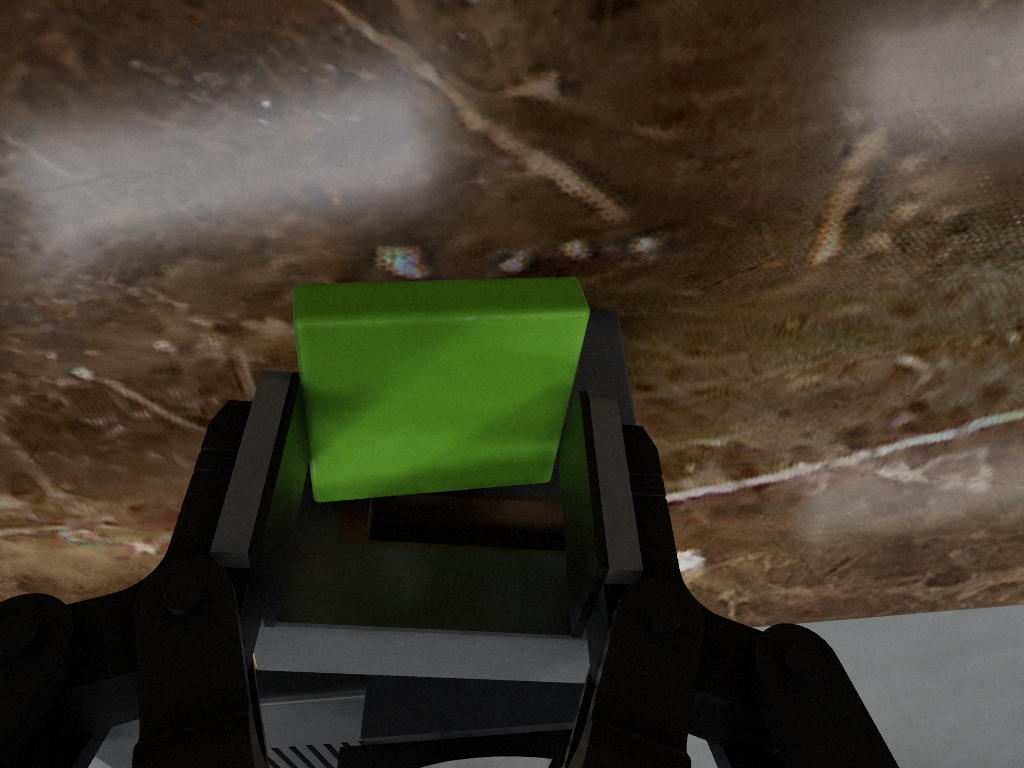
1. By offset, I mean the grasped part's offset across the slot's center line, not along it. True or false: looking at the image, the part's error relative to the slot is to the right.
False

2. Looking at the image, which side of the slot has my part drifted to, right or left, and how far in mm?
Left, 13.1 mm

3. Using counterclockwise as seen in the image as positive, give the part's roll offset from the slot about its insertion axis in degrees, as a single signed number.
10

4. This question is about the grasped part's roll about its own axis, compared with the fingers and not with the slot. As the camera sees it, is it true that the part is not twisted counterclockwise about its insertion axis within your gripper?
No

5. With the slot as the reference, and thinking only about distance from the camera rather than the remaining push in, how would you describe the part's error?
Further from the camera than the target
